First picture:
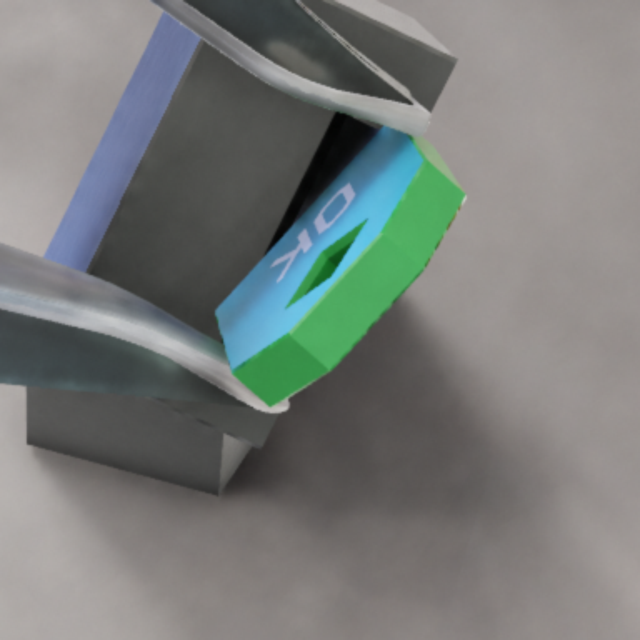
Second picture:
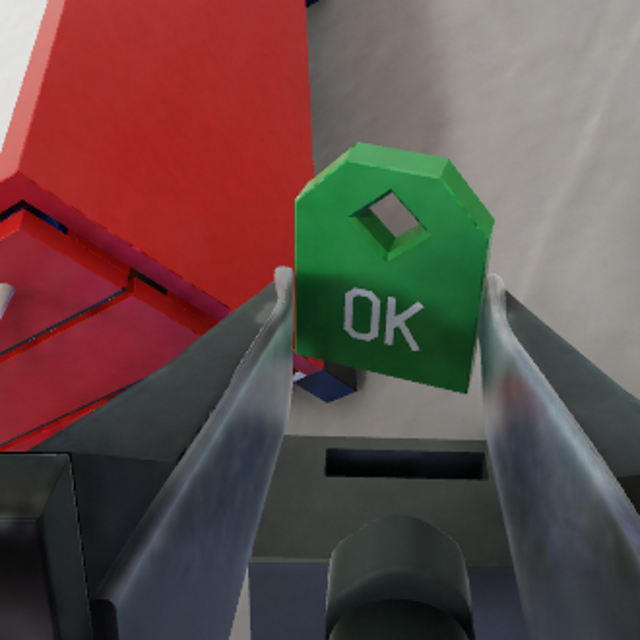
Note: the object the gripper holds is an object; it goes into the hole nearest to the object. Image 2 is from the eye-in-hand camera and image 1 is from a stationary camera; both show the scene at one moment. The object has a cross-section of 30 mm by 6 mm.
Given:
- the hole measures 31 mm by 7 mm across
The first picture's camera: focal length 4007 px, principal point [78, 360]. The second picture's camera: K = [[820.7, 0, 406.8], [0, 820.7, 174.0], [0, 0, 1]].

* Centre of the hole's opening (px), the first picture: [304, 239]
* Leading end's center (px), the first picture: [324, 230]
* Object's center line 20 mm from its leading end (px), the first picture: [339, 264]
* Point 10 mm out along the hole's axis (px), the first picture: [317, 258]
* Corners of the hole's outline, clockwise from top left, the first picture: [336, 109], [389, 134], [272, 367], [219, 343]
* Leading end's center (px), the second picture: [384, 362]
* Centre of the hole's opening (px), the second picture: [406, 464]
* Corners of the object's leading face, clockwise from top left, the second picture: [307, 332], [473, 371], [467, 395], [294, 354]
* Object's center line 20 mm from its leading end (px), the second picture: [390, 268]
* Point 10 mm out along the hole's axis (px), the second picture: [409, 424]
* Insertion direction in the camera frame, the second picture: [-0.06, 0.90, 0.44]
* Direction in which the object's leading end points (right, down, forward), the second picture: [-0.06, 0.86, 0.51]
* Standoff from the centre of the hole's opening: 28 mm
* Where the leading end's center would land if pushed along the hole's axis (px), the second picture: [377, 484]
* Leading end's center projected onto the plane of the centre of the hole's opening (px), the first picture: [286, 179]

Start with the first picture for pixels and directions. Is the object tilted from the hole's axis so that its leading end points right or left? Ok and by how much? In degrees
4 degrees right

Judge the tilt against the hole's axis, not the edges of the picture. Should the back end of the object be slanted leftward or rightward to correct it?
It should be slanted rightward.

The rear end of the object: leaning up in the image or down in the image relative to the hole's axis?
Up

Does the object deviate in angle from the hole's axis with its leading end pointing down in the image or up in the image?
Down

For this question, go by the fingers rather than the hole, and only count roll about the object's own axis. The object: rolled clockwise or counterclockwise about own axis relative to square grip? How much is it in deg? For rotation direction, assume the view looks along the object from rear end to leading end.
15 degrees clockwise

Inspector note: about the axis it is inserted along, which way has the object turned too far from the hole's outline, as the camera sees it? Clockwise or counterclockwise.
clockwise

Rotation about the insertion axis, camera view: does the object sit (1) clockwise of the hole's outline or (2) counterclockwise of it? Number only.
1

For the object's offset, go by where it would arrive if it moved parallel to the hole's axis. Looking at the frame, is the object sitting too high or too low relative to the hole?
Too high

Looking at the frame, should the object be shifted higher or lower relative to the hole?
Lower

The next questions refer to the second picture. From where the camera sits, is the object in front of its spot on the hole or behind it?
in front

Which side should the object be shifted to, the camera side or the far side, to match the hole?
The far side, 5 mm.
